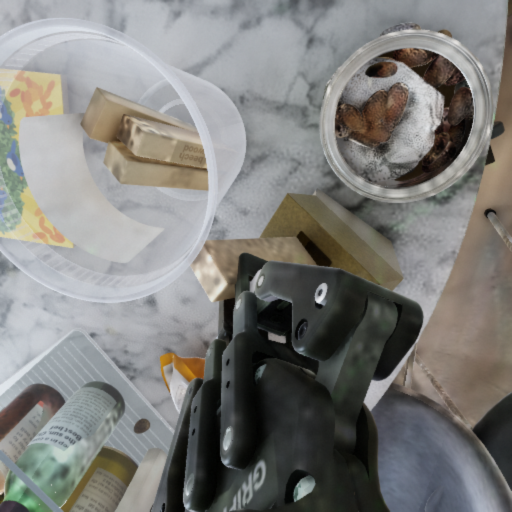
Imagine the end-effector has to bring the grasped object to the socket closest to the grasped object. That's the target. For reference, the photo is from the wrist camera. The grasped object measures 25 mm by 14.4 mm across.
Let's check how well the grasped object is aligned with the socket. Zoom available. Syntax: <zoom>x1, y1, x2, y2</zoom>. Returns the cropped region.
<zoom>190, 160, 390, 360</zoom>
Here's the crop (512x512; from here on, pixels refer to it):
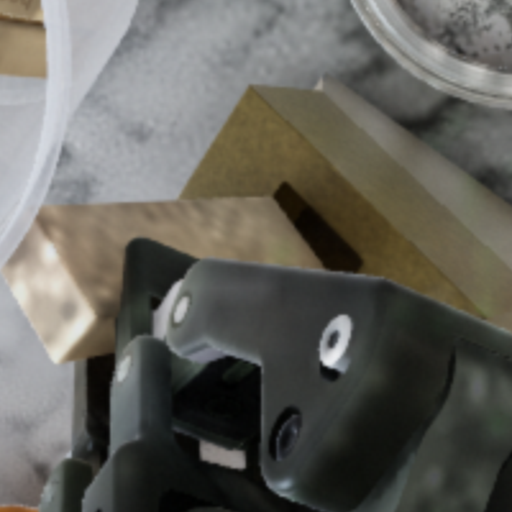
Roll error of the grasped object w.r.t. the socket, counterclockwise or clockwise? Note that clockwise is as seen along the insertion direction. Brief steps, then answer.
Across its leading end, its midline runs from x=253, y=215 to x=315, y=301
Matched to the socket, that would run from x=249, y=220 to x=319, y=296
So it's rolled about 8° clockwise
Final answer: clockwise
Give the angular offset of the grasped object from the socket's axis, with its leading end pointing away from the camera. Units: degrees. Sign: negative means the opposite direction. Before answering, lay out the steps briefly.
If it were straight, the grasped object would be seen about 35° from end-on
It's seen about 35° from end-on
Its rear end leans 35 - 35 = 0°
Final answer: 0
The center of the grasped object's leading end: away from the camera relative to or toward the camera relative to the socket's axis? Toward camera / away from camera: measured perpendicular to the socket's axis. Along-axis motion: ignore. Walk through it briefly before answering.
Leading end at x=283, y=257, socket at x=302, y=247
Gap along the axis ≈ 4.7 mm
Pushed straight in, it lands at x=295, y=256
Its miss has a component of 8.2 px away from the camera
Scale that way ≈ 3.66 px/mm
Offset = 8.2 / 3.66 = 2.2 mm
Final answer: away
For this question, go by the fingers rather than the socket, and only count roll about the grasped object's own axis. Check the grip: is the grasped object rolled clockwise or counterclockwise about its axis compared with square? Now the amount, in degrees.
clockwise, 9 degrees
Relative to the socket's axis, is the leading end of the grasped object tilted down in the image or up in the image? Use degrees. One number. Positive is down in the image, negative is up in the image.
0
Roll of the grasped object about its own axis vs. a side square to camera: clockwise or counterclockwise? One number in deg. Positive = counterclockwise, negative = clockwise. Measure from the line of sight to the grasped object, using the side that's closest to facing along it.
34
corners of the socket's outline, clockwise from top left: x=284, y=179, x=365, y=261, x=321, y=317, x=245, y=234
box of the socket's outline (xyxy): [245, 179, 365, 317]
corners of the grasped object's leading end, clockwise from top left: x=272, y=194, x=336, y=280, x=295, y=321, x=235, y=236
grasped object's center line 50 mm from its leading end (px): x=133, y=274
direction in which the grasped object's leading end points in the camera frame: [0.65, -0.06, 0.76]
